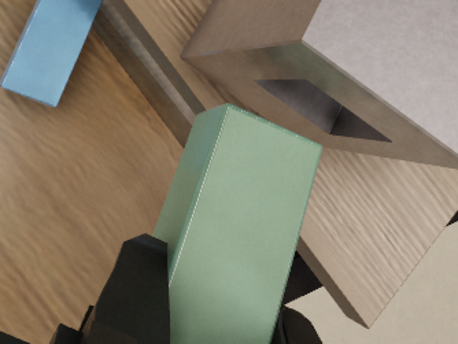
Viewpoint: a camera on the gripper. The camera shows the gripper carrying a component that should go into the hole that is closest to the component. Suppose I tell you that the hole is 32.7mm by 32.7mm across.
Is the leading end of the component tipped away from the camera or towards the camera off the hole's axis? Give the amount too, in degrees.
Away, 1°
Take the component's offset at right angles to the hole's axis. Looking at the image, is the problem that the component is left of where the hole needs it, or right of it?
It's left of it.
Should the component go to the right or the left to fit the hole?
It should go to the right.
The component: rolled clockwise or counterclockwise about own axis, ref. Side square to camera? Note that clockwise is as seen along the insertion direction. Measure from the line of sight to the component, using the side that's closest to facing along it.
Clockwise
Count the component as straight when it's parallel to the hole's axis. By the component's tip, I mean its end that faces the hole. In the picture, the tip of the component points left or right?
left
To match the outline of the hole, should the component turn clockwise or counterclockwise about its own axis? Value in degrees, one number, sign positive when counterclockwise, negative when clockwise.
-8
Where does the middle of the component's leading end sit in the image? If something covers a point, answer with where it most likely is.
(256, 127)
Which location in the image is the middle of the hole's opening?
(318, 109)
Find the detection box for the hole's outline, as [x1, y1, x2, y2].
[252, 78, 394, 142]
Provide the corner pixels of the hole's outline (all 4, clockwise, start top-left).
(252, 80), (305, 78), (394, 142), (329, 134)
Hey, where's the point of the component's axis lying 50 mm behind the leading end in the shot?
(198, 312)
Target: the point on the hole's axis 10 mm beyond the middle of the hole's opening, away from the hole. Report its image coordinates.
(304, 139)
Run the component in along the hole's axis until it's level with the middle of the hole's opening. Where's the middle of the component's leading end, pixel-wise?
(278, 85)
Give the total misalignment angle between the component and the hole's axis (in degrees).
10°
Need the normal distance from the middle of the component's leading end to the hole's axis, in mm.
13.7 mm
